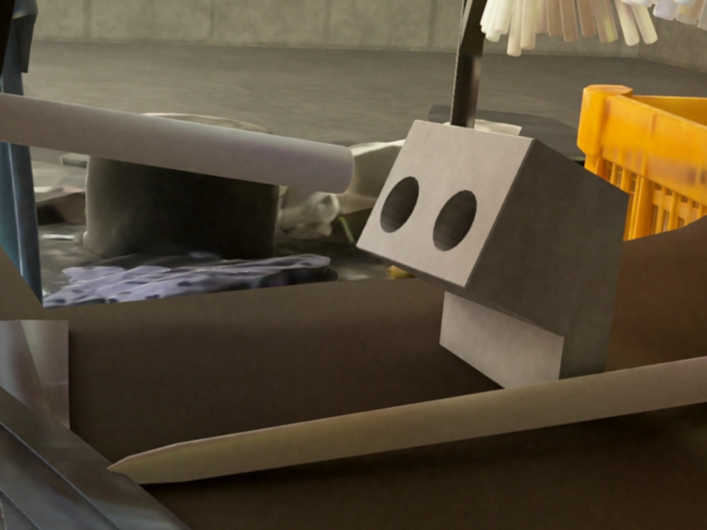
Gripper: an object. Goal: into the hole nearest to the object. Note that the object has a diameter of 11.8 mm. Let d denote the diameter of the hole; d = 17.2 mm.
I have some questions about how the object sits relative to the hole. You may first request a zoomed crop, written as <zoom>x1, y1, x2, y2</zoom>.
<zoom>120, 0, 560, 440</zoom>
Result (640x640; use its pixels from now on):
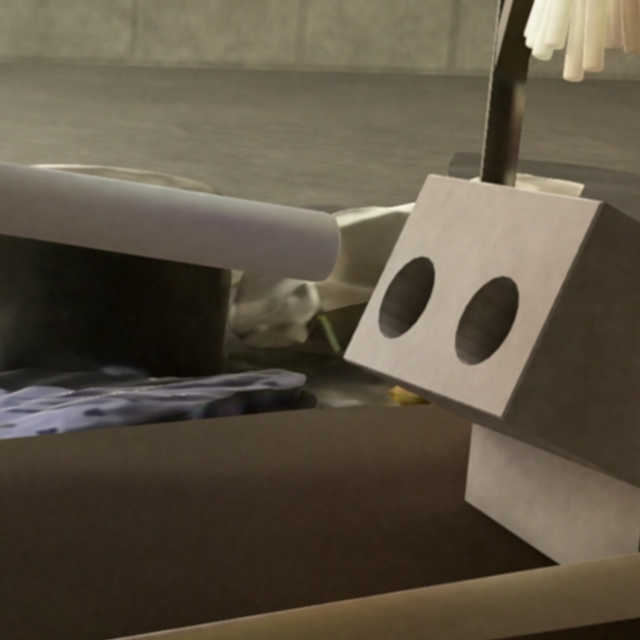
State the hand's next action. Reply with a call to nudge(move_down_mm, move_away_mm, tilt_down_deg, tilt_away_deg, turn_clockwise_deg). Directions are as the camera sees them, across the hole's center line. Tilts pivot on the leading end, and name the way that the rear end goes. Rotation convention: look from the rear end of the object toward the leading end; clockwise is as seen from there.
nudge(-1.4, 1.9, -18, -8, 0)
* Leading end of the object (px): (332,249)
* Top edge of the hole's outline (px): (509,276)
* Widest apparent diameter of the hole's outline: 98 px
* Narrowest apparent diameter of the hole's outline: 51 px
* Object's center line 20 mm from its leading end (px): (216,231)
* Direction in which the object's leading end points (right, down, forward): [0.94, 0.13, 0.30]
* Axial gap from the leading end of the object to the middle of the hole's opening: 34.0 mm
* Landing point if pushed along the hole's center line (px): (487,330)
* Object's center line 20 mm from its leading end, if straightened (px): (233,197)
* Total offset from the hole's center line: 2.4 mm
